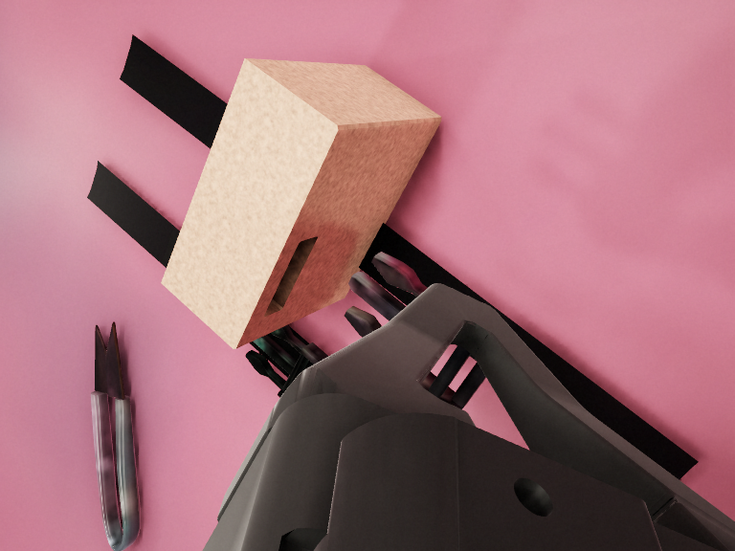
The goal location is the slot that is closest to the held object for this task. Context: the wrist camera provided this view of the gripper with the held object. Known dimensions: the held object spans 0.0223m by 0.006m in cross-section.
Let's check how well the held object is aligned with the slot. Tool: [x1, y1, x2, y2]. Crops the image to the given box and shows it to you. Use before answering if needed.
[200, 50, 580, 430]
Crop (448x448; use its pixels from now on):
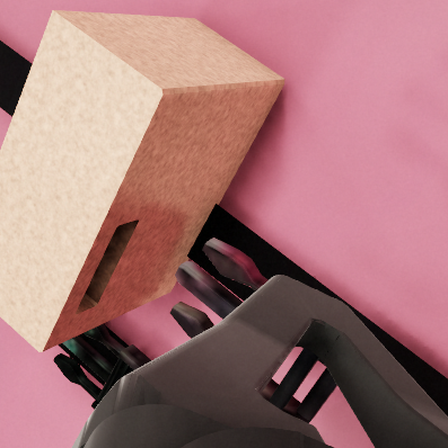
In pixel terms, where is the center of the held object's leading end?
(181, 268)
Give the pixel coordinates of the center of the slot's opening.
(106, 267)
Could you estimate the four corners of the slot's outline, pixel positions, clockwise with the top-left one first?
(117, 225), (139, 218), (97, 305), (74, 315)
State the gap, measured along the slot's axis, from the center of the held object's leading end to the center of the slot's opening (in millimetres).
18.1 mm
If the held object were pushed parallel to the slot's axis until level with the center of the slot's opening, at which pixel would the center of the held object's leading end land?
(112, 212)
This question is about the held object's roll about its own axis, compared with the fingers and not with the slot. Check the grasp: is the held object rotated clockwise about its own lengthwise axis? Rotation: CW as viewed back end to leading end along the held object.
No
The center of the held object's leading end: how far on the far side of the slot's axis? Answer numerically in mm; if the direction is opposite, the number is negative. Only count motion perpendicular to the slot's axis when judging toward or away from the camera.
-16.0
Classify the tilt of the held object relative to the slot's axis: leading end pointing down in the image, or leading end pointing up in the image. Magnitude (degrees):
0°
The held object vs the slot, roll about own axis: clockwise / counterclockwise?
Counterclockwise
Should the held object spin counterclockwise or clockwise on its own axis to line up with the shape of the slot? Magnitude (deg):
Clockwise, 7°
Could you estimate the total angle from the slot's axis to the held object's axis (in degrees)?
1°
